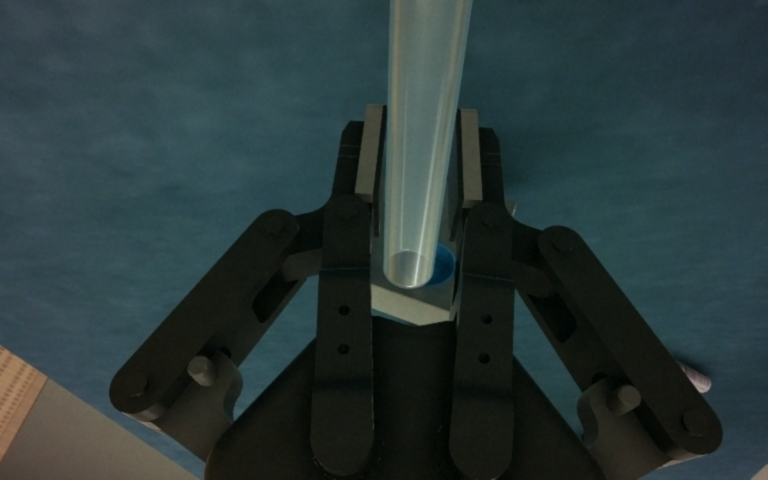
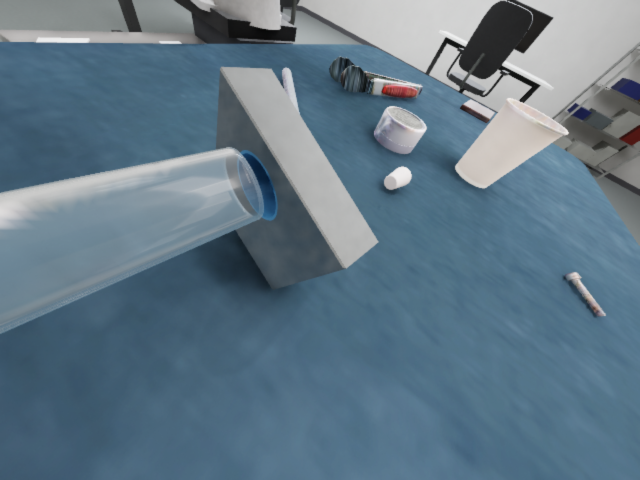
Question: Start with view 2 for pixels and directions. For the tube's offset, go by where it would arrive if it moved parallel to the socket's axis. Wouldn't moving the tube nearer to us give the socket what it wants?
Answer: No

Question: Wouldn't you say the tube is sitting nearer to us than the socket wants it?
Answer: Yes

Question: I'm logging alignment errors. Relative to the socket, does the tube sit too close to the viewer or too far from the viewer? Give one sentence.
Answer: It sits too close to the viewer.

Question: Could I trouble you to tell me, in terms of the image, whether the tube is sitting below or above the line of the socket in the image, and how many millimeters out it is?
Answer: Above, 1.9 mm
